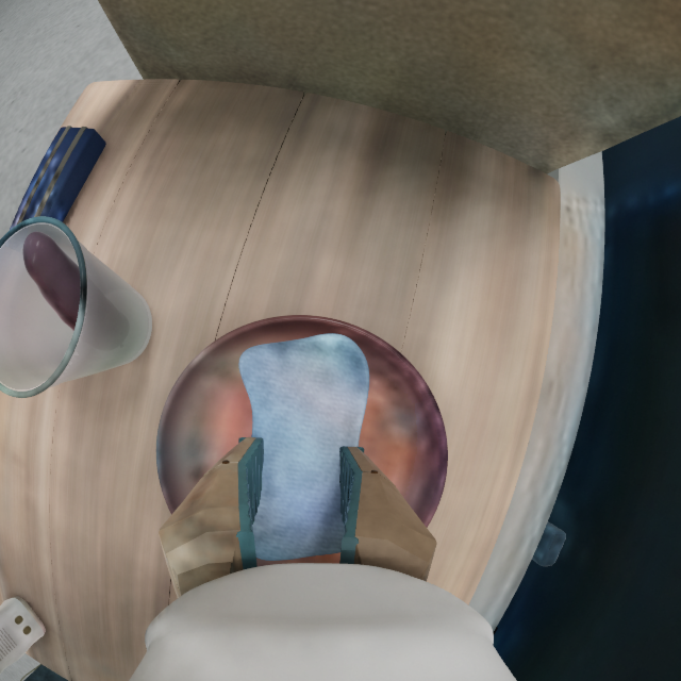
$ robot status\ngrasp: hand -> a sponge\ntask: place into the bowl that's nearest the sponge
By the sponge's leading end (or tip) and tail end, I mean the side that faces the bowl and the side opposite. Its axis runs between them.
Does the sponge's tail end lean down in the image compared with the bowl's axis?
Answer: No

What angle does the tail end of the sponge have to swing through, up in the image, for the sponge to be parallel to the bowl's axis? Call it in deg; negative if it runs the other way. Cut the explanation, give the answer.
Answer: -10.5

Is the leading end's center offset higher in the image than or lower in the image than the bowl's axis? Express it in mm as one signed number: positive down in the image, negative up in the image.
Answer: -23.1

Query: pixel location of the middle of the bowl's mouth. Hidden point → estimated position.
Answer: [300, 471]

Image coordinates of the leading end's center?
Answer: [303, 447]

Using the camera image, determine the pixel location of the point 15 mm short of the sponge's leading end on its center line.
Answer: [303, 449]

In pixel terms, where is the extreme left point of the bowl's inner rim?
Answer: [159, 464]

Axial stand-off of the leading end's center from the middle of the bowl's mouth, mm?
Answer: 26.4 mm

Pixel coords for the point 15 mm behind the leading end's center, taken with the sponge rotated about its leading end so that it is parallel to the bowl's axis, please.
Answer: [303, 454]

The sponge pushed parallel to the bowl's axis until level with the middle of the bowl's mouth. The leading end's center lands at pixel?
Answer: [304, 438]
